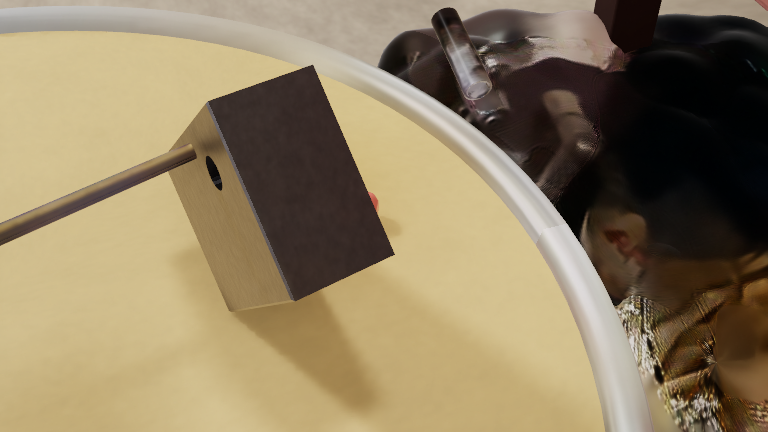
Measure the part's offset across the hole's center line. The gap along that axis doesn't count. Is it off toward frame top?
Yes
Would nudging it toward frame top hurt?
Yes
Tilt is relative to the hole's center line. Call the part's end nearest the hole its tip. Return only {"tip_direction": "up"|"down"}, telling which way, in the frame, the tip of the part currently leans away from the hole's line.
{"tip_direction": "up"}
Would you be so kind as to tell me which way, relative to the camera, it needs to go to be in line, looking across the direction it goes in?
Toward the camera
